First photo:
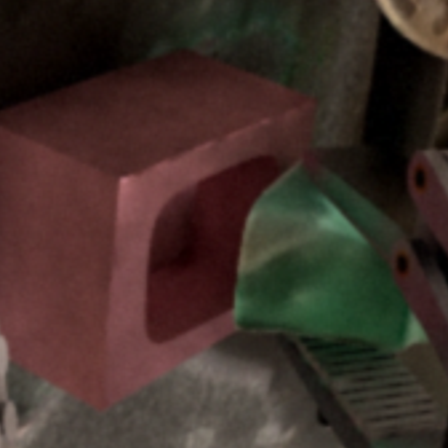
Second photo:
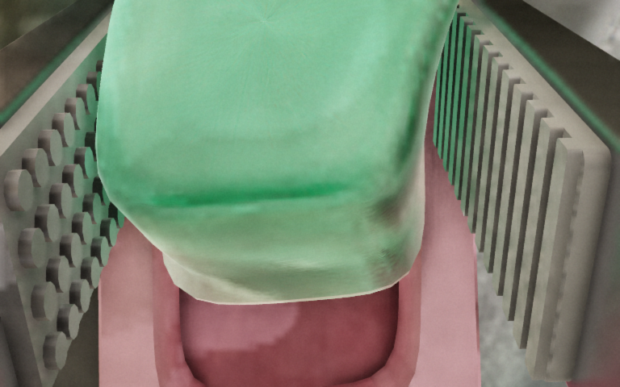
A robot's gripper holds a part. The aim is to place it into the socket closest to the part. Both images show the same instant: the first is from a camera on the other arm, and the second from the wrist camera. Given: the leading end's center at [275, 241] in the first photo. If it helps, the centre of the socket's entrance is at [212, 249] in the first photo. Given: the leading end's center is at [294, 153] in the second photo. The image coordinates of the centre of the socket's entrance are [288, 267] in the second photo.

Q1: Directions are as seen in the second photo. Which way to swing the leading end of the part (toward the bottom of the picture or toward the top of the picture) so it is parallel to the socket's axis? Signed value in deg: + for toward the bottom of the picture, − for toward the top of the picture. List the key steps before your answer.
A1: Leading end at [294, 153]
30 mm back along its center line: [290, 69]
If it were straight, that would be at [293, 125]
The difference has a component of 56.7 px toward the top of the picture
At about 8.54 px/mm, that's 56.7 / 8.54 = 6.6 mm
Its rear end leans asin(6.6 / 30) = 13° that way, so its leading end points toward the bottom of the picture
So: -13
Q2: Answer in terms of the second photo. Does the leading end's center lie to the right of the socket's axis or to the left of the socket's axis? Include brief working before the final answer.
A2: Leading end at [294, 153], socket at [288, 267]
Gap along the axis ≈ 6.4 mm
Pushed straight in, it lands at [294, 157]
Its miss has a component of 5.7 px to the right
Scale that way ≈ 6.1 px/mm
Offset = 5.7 / 6.1 = 0.9 mm
So: right
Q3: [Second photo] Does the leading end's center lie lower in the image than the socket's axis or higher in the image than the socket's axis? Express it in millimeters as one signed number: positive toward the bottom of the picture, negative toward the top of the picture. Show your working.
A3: Leading end at [294, 153], socket at [288, 267]
Gap along the axis ≈ 6.4 mm
Pushed straight in, it lands at [294, 157]
Its miss has a component of 110.5 px toward the top of the picture
Scale that way ≈ 6.09 px/mm
Offset = 110.5 / 6.09 = 18.1 mm
So: -18.1
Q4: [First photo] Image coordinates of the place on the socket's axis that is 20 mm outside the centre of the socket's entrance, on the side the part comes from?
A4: [276, 280]
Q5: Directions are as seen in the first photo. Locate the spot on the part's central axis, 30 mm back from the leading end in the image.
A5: [383, 276]
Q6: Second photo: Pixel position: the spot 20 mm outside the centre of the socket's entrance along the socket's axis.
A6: [286, 275]
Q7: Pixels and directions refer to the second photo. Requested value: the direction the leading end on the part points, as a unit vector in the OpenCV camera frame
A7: [-0.01, 0.27, 0.96]
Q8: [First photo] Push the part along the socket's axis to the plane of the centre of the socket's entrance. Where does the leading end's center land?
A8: [256, 232]
